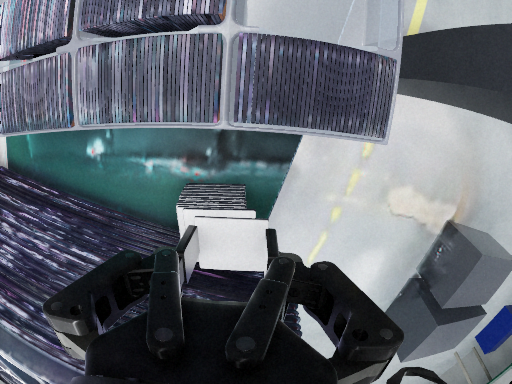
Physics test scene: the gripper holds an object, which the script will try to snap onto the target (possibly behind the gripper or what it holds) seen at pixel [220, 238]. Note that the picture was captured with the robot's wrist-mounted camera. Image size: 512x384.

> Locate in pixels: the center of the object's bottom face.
[231, 244]
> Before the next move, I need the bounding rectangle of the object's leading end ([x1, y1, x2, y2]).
[194, 215, 269, 269]
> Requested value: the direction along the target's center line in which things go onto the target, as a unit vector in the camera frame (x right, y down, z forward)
[-0.01, -0.43, 0.90]
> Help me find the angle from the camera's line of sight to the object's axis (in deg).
40
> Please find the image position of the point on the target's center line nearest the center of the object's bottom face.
[220, 239]
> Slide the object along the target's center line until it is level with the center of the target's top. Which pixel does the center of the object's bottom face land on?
[231, 243]
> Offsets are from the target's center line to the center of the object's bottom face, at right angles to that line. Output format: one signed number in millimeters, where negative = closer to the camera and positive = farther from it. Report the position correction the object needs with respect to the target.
-2.6
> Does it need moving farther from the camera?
No.
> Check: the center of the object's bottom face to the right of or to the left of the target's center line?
Right
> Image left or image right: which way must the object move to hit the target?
Image left
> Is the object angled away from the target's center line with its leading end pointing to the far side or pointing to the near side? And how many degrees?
2° to the near side
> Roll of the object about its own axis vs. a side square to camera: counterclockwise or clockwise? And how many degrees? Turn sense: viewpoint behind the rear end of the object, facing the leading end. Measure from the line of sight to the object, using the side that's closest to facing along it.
7° counterclockwise
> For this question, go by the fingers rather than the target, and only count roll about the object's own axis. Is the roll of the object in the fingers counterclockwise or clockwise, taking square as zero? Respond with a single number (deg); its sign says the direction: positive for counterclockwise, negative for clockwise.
1
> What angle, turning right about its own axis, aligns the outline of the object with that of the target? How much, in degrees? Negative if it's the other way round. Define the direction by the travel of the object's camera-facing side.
-1
